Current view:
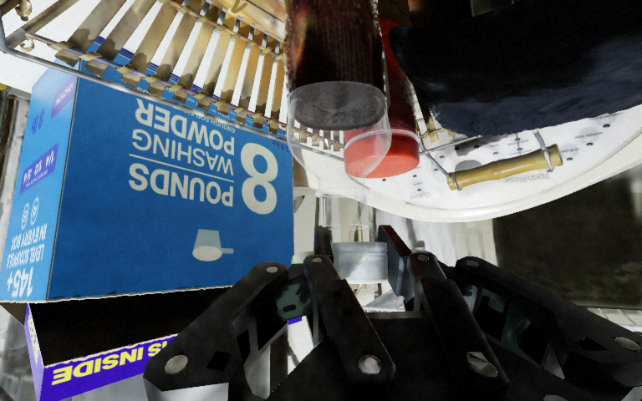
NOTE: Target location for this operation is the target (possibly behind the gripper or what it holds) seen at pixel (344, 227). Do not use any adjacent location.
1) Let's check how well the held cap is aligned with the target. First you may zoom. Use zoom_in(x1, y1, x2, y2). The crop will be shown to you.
zoom_in(300, 210, 430, 340)
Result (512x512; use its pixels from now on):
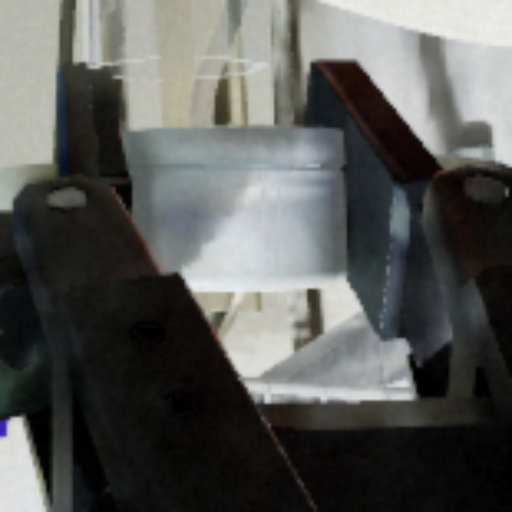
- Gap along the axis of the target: 9.6 mm
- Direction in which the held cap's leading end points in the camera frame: [-0.01, -0.98, 0.20]
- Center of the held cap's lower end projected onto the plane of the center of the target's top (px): [220, 61]
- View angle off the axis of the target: 83°
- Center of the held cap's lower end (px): [223, 132]
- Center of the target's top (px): [173, 69]
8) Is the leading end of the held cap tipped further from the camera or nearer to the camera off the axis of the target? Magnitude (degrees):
Nearer, 1°
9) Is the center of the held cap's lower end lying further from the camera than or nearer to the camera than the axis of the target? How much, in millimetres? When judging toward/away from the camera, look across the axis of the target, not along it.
Can't tell exactly from this view: somewhere between 13.0 mm nearer and 3.0 mm further. A closer look or another angle would help.
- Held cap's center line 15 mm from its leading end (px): [227, 248]
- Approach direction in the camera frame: [-0.02, -0.98, 0.21]
